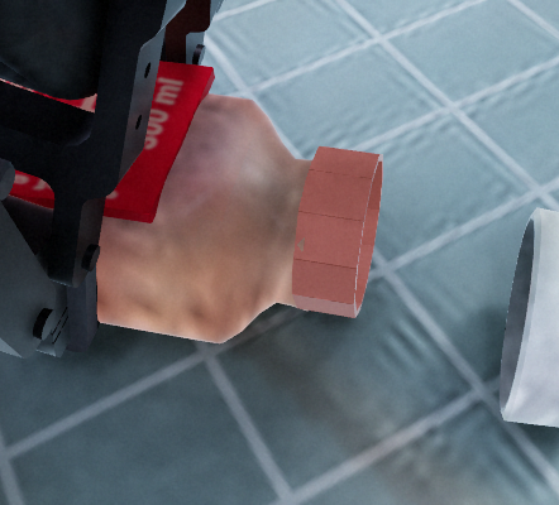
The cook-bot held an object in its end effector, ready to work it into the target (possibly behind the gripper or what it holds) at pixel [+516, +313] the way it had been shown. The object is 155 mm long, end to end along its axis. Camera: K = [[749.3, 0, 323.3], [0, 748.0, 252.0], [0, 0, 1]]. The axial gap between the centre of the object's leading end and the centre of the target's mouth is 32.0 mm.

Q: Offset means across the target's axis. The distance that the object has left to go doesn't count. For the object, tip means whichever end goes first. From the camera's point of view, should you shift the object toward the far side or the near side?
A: The near side
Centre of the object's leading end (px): (370, 235)
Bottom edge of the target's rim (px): (501, 407)
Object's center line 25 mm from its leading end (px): (259, 218)
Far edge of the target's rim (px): (508, 308)
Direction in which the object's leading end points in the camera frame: [0.98, 0.16, -0.15]
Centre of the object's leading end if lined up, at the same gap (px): (357, 287)
